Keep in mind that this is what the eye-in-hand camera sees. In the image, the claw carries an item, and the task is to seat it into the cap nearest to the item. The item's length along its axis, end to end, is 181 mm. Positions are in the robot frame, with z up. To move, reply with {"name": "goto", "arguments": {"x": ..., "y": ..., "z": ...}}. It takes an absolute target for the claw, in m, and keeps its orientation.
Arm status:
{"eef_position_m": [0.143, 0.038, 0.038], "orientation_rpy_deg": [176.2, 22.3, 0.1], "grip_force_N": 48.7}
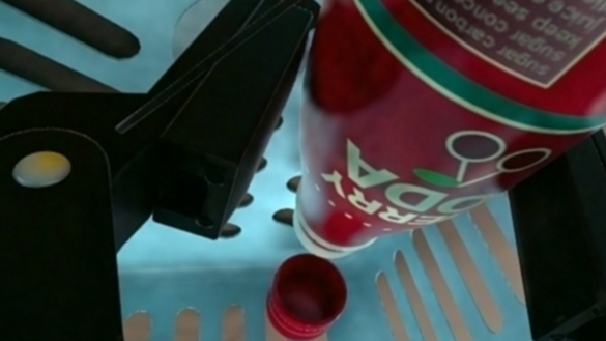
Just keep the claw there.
{"name": "goto", "arguments": {"x": 0.143, "y": 0.038, "z": 0.038}}
